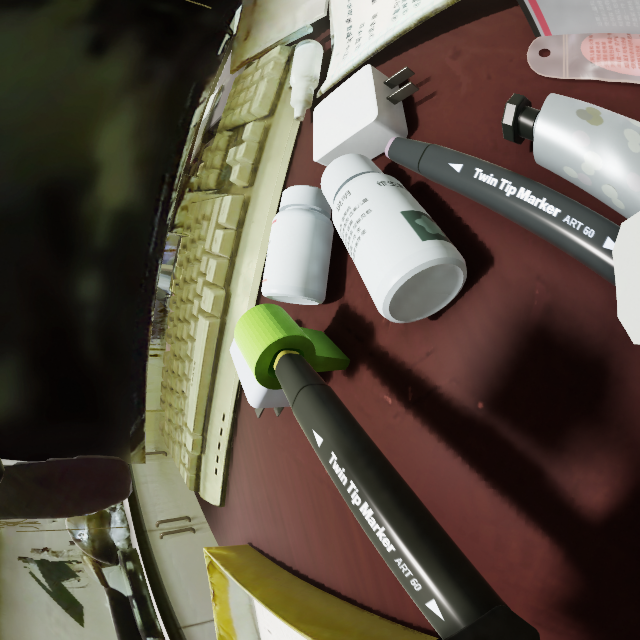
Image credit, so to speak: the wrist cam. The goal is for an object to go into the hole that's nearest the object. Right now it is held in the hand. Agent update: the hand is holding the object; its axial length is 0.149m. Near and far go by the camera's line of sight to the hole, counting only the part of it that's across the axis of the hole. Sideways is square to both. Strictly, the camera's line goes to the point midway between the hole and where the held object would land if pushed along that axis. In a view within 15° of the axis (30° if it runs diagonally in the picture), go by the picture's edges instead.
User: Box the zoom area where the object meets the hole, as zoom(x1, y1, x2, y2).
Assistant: zoom(220, 320, 370, 470)
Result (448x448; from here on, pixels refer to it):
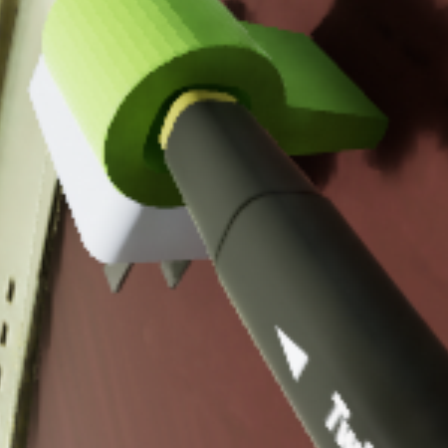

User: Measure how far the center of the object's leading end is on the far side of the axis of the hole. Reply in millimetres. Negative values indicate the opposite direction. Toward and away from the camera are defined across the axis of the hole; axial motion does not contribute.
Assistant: -3

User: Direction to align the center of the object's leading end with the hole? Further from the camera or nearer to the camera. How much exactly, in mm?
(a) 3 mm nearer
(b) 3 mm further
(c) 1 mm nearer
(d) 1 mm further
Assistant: b

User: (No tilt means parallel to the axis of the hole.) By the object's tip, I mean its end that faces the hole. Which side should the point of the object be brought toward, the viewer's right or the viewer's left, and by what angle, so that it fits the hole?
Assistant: The viewer's left, 2.3°

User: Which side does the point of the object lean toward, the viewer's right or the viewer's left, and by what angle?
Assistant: The viewer's right, 2.3°

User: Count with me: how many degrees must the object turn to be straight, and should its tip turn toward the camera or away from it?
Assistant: 4.2 degrees, toward the camera.

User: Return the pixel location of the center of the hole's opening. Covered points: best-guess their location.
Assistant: (198, 130)

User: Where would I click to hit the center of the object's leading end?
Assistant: (198, 122)

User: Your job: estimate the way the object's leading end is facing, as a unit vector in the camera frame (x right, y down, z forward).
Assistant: [-0.43, -0.46, 0.77]

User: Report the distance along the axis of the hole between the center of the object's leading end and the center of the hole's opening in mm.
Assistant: 1 mm

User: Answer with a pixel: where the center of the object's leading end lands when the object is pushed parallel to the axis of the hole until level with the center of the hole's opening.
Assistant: (195, 117)

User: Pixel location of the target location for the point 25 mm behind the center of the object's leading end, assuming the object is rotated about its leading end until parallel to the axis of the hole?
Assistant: (285, 239)
